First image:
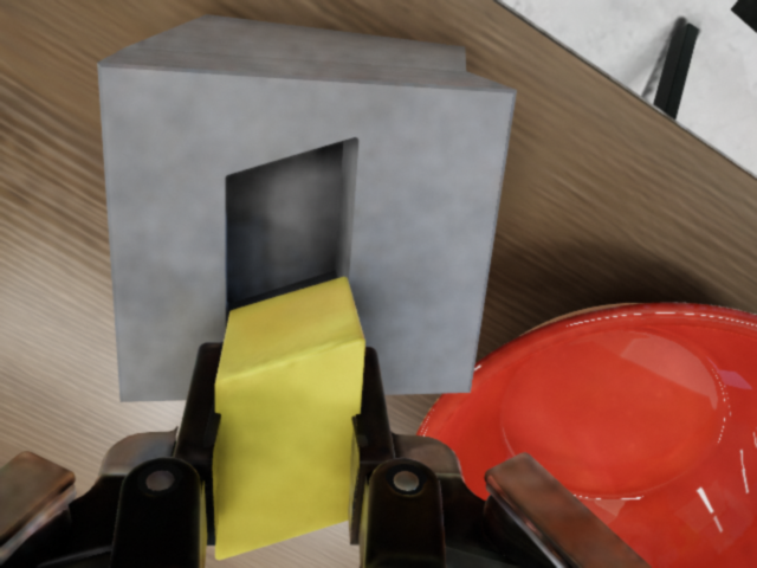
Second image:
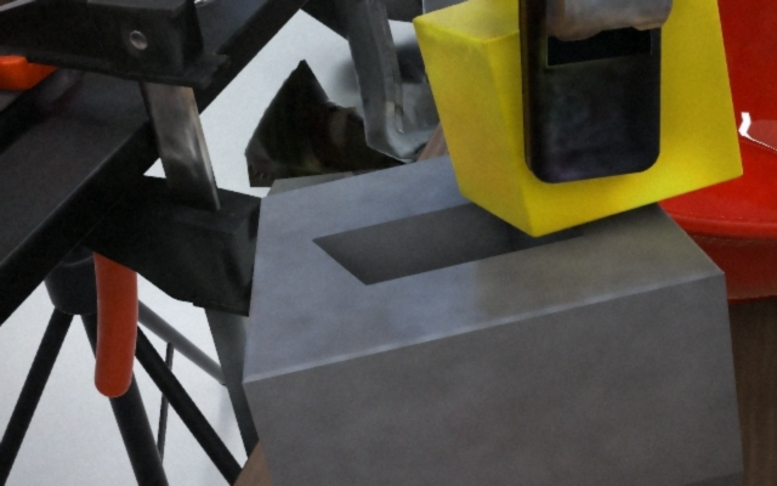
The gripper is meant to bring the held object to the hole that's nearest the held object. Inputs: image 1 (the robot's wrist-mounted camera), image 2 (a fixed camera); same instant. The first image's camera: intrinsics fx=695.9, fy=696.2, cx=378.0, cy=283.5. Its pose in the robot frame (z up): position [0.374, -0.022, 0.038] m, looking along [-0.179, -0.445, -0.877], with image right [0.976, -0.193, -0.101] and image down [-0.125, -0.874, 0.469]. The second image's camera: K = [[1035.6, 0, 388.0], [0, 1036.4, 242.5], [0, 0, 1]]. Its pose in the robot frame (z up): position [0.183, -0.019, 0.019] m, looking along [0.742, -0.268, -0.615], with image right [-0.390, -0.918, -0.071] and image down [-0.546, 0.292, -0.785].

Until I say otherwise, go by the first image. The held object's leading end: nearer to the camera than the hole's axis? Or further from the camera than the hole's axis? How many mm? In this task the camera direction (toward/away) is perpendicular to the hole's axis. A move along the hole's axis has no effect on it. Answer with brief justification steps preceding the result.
The first image: leading end at [286, 369], hole at [289, 244]
The second image: leading end at [593, 186], hole at [439, 237]
Let g be the gap along the axis, d the offset away from the first image's camera, and s the offset to the right in the first image
s ≈ -5.2 mm
In the first image it looks 29.3 mm out along the axis: 0.34 g + 0.94 d + 0.04 s = 29.3
In the second image it looks 3.5 mm out along the axis: 0.92 g + 0.08 d + 0.37 s = 3.5
Solving: g = 3.3 mm, d = 30.2 mm
Answer: 30.2 mm further

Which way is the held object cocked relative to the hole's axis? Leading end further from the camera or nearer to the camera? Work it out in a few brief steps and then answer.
Leading end at [286, 369]
30 mm back along its center line: [284, 435]
If it were straight, that would be at [296, 444]
The difference has a component of 10.5 px nearer to the camera
At about 4.15 px/mm, that's 10.5 / 4.15 = 2.5 mm
Its tail end leans asin(2.5 / 30) = 5° that way, so its leading end points further from the camera
Answer: Further

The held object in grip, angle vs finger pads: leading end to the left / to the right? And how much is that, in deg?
0 deg

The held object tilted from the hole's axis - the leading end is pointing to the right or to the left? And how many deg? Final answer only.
4 deg right

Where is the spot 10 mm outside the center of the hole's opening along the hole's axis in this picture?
[292, 259]

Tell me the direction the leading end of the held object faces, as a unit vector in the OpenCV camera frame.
[-0.11, -0.32, 0.94]

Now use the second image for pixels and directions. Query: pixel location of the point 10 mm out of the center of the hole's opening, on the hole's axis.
[429, 189]

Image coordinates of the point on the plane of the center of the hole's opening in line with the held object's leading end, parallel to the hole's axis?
[595, 201]

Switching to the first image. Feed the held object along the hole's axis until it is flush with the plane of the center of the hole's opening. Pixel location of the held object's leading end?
[285, 363]

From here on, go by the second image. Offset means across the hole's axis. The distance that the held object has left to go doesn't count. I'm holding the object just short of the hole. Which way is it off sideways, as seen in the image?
Right.

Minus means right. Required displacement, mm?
30.5 mm
